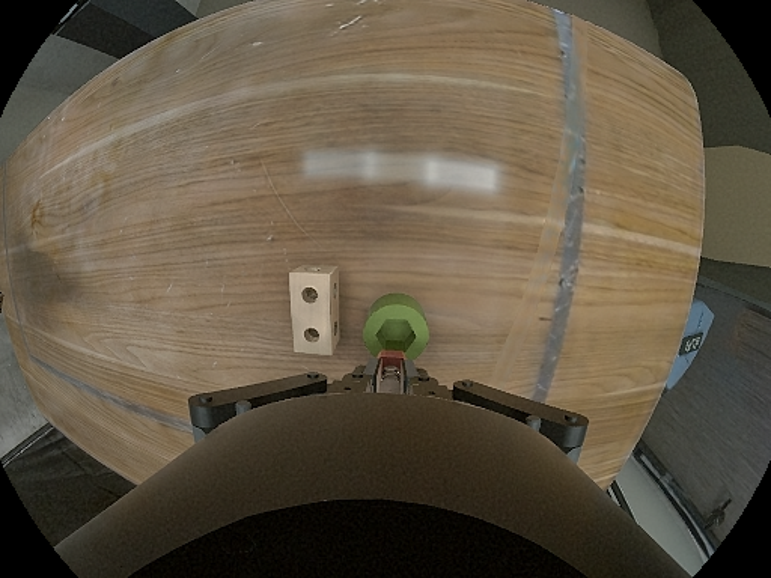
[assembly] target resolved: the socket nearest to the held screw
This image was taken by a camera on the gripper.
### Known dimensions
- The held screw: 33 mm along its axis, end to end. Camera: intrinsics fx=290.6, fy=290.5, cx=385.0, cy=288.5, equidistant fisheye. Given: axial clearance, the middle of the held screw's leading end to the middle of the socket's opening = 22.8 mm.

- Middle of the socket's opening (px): (396,336)
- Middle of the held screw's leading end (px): (391,366)
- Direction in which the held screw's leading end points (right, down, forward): [0.04, -0.13, 0.99]
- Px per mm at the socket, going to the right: 1.4
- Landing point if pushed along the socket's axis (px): (391,350)
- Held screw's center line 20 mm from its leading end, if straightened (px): (390,383)
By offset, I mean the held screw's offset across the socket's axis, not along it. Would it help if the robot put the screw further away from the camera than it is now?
No
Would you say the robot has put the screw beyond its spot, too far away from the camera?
Yes
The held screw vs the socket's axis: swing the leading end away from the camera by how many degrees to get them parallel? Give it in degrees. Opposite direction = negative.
-7
